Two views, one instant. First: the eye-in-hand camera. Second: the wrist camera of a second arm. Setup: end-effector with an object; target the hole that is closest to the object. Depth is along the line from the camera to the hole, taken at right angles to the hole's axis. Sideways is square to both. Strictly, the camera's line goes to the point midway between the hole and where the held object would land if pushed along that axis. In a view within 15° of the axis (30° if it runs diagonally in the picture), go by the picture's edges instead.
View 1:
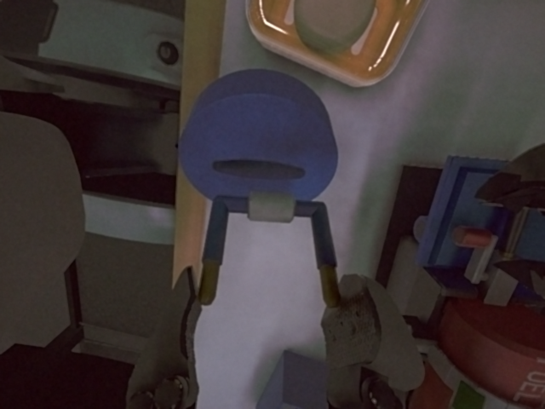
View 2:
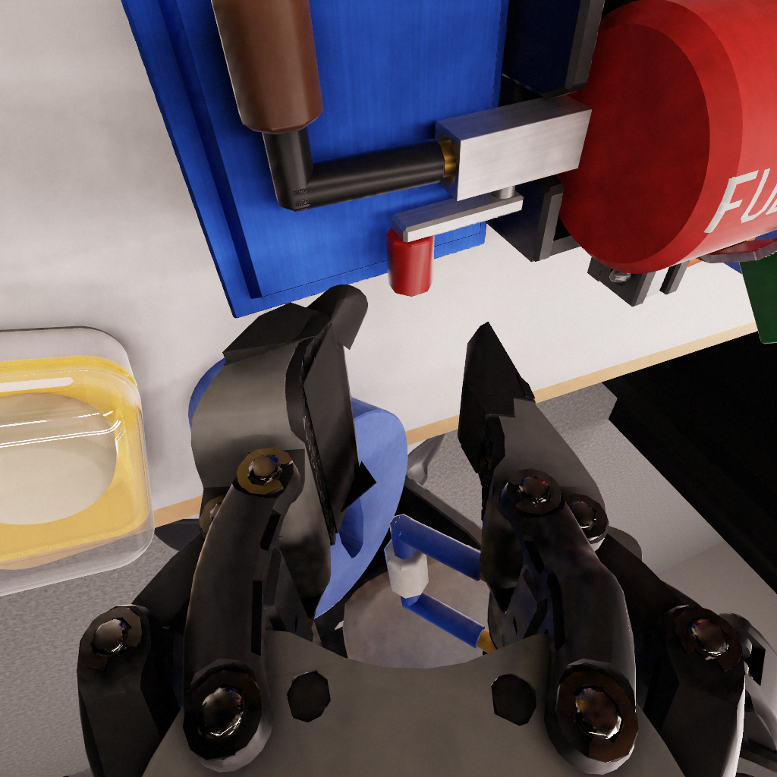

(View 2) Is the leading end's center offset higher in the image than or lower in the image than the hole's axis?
lower
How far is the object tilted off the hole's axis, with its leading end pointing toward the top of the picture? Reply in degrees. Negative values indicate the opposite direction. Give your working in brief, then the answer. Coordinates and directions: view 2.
Leading end at x=390, y=557
30 mm back along its center line: x=446, y=587
If it were straight, that would be at x=446, y=587
The difference has a component of 0.5 px toward the top of the picture
At about 2.33 px/mm, that's 0.5 / 2.33 = 0.2 mm
Its tail end leans asin(0.2 / 30) = 0° that way
Answer: 0
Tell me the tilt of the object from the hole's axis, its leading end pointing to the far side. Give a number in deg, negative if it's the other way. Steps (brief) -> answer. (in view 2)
If it were straight, the object would be seen about 70° from end-on
It's seen about 69° from end-on
Its tail end leans 70 - 69 = 1° to the near side, so its leading end points to the far side
Answer: 1
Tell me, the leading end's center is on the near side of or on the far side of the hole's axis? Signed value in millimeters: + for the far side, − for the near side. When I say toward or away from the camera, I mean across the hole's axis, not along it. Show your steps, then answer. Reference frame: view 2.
View 2: leading end at x=390, y=557, hole at x=349, y=515
View 1: leading end at x=270, y=195, hole at x=259, y=169
Let g be the gap along the axis, d the offset away from view 2's camera, and s the offset downward in view 2
s ≈ 8.3 mm
In view 2 it looks 26.4 mm out along the axis: 0.9 g + 0.44 d - 0.01 s = 26.4
In view 1 it looks 8.3 mm across the axis (right is positive): -0.91 d - 0.41 s = 8.3
Solving: g = 35.7 mm, d = -12.9 mm
Answer: -12.9
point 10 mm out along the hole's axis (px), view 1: x=258, y=179
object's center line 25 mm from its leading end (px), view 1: x=270, y=228
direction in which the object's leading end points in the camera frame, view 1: [-0.01, -0.79, 0.61]
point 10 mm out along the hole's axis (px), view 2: x=364, y=523
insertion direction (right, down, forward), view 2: [-0.83, -0.30, 0.47]
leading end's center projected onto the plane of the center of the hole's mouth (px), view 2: x=332, y=525
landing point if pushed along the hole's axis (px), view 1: x=271, y=157
